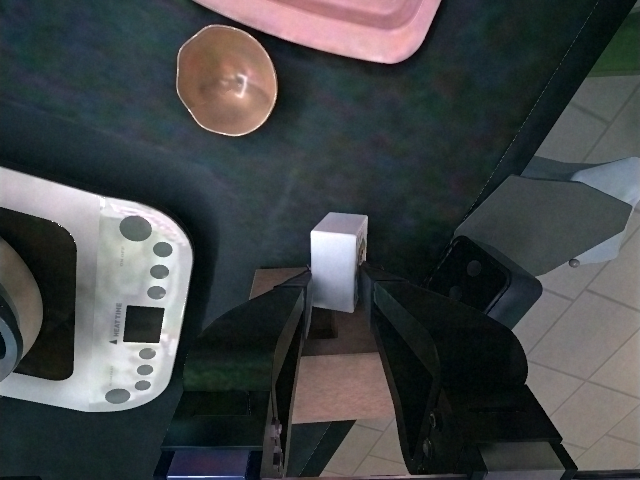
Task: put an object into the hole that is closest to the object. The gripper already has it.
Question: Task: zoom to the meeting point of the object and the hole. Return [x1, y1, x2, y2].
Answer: [240, 200, 410, 370]
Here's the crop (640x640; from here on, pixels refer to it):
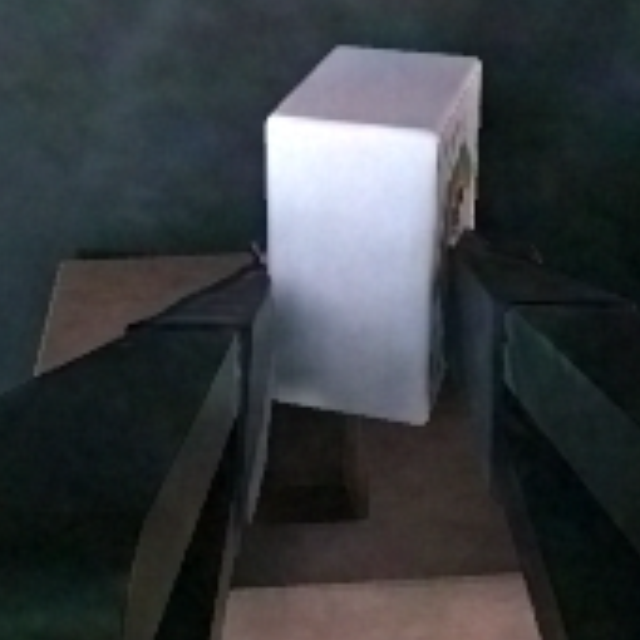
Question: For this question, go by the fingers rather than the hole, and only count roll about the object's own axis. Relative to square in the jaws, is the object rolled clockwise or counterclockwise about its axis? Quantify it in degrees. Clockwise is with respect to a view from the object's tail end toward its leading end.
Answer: Clockwise, 17.9 degrees
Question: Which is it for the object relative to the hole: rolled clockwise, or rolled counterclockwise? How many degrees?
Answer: Clockwise, 20.8 degrees
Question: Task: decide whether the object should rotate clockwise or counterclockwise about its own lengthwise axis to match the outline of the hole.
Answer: Counterclockwise
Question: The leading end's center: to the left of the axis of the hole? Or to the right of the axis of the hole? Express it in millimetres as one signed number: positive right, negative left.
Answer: 12.3
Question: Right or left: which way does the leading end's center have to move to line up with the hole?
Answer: Left
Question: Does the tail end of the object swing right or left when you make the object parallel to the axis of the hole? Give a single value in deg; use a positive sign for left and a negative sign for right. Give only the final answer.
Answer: 0.5
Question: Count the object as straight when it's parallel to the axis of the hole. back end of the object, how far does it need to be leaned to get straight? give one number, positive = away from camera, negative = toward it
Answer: -3.0°
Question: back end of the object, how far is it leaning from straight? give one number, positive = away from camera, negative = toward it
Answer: +3.0°
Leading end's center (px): (375, 354)
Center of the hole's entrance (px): (280, 445)
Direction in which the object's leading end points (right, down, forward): [0.00, 0.93, 0.37]
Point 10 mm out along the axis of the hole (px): (279, 381)
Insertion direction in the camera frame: [0.01, 0.91, 0.42]
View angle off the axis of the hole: 51.9 degrees
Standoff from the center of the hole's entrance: 12.1 mm
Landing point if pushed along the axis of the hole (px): (374, 431)
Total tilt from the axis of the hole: 3.0 degrees
